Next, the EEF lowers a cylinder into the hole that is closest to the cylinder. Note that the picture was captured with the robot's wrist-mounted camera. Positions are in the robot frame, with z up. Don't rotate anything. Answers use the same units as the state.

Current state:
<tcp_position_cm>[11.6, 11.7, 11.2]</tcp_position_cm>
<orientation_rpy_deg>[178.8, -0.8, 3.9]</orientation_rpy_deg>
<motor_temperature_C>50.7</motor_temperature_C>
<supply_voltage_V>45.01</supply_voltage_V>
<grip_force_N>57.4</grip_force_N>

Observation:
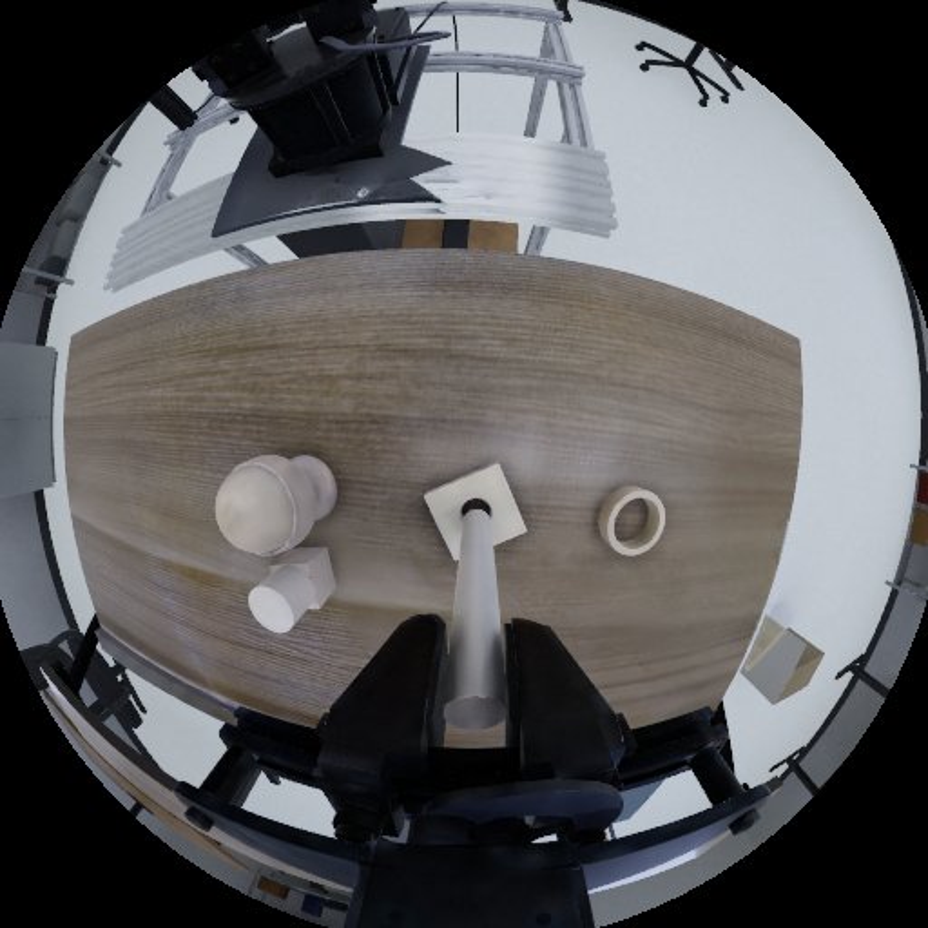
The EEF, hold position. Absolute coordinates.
[11.6, 11.7, 11.2]
